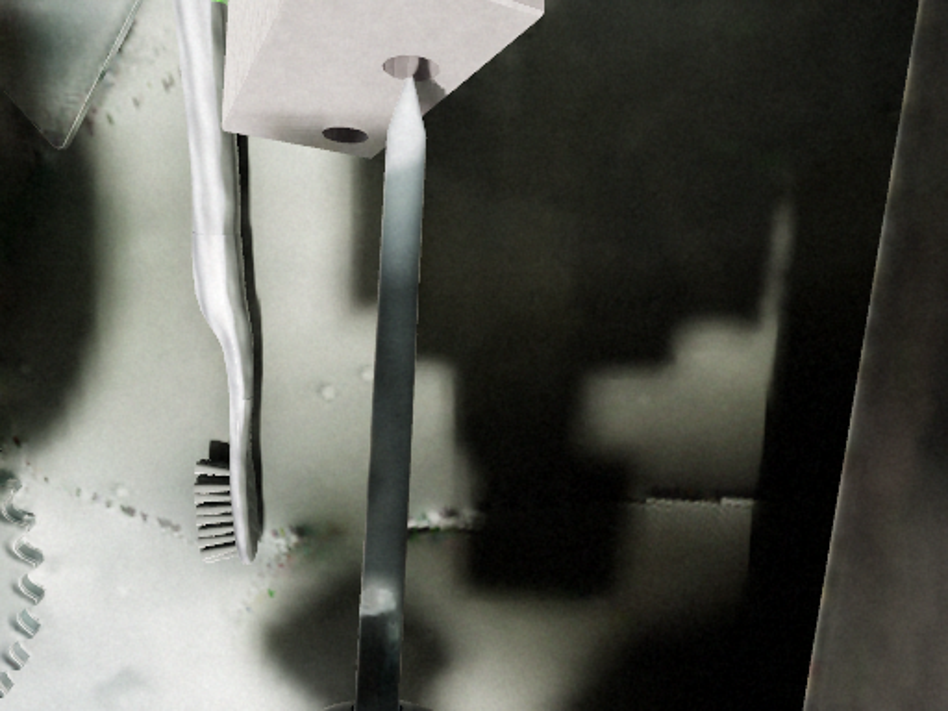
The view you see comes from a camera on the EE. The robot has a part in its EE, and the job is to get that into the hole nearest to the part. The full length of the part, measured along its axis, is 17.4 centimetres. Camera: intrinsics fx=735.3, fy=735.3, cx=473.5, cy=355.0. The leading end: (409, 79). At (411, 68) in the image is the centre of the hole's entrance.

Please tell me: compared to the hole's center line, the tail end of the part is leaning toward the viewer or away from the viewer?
Toward
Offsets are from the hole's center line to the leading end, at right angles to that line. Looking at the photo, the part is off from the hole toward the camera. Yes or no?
Yes
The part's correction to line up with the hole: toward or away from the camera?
Away
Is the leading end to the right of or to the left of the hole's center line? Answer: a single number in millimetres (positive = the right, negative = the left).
-0.2
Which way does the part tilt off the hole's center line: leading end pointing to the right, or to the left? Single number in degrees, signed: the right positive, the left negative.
0
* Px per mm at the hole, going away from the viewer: 3.2
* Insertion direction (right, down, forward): [0.03, -1.00, 0.06]
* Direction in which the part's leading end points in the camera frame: [0.03, -0.98, 0.18]
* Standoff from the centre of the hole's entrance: 3.1 mm
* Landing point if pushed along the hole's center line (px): (410, 56)
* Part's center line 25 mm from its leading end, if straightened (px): (402, 263)
